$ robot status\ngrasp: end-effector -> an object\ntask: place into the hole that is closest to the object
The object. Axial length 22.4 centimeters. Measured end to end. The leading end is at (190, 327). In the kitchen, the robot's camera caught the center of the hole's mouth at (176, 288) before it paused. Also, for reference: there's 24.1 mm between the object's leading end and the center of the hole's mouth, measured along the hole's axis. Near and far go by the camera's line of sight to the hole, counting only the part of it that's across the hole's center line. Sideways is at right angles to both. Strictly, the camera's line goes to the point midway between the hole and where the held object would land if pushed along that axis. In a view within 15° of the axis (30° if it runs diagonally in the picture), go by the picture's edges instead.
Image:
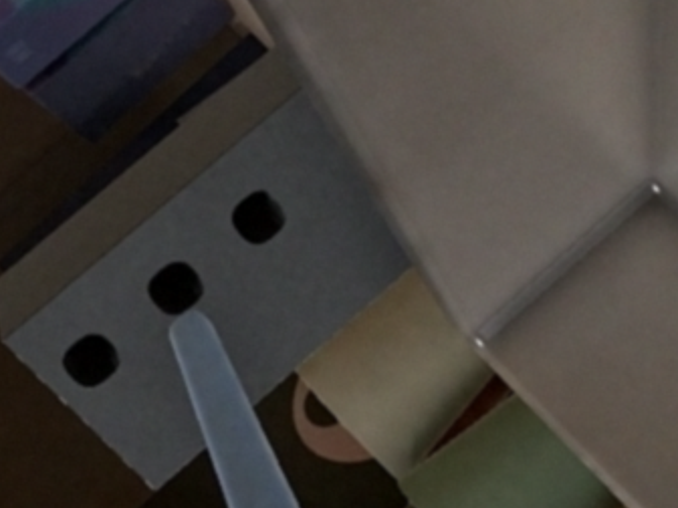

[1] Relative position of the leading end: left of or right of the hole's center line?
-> left
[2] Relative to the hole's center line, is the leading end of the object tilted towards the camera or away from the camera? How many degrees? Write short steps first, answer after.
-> Leading end at (190, 327)
30 mm back along its center line: (240, 451)
If it were straight, that would be at (249, 428)
The difference has a component of 15.7 px away from the camera
At about 8.87 px/mm, that's 15.7 / 8.87 = 1.8 mm
Its rear end leans asin(1.8 / 30) = 3° that way, so its leading end points towards the camera
Final answer: towards, 3°
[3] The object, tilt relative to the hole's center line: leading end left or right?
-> right
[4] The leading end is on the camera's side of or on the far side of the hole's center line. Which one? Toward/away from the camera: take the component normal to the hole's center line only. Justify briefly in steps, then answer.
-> Leading end at (190, 327), hole at (176, 288)
Gap along the axis ≈ 24.1 mm
Pushed straight in, it lands at (155, 268)
Its miss has a component of 27.6 px towards the camera
Scale that way ≈ 6.82 px/mm
Offset = 27.6 / 6.82 = 4.0 mm
Final answer: camera's side
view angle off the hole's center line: 21°
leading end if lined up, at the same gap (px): (213, 349)
